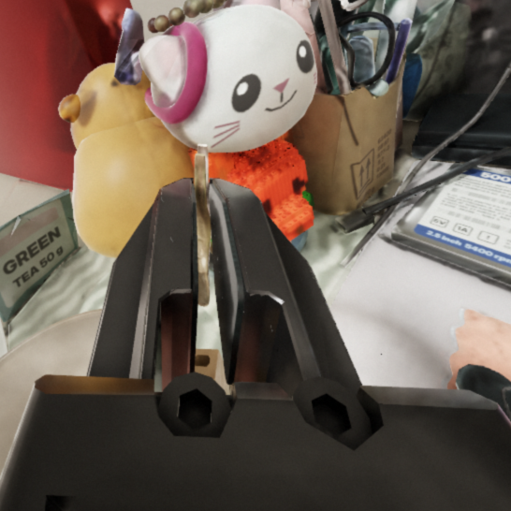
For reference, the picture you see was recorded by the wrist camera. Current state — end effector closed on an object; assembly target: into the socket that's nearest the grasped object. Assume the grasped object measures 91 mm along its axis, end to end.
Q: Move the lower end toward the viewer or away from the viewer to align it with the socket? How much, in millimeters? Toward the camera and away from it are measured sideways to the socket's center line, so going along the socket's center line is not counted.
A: toward, 3.2 mm

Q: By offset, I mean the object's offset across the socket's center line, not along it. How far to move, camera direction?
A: 3.2 mm toward the camera.

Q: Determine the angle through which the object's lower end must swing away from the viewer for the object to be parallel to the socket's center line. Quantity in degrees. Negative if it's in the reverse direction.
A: -18

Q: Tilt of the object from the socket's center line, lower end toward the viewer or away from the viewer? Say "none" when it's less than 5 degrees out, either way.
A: away

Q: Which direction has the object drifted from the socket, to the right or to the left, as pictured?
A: It has drifted to the right.

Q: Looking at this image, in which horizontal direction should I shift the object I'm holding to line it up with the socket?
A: To the left.

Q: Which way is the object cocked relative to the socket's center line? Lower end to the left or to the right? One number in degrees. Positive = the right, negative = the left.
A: -9

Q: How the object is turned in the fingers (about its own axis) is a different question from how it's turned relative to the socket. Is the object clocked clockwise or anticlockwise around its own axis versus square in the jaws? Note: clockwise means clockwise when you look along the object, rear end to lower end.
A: clockwise

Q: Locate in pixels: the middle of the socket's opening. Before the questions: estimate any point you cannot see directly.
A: [201, 360]

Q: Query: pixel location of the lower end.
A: [202, 304]

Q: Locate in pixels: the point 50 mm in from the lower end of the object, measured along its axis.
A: [202, 237]

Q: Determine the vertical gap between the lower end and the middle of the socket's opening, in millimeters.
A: 28.6 mm

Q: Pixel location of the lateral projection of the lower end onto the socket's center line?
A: [183, 320]

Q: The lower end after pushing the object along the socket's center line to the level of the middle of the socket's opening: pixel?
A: [219, 344]
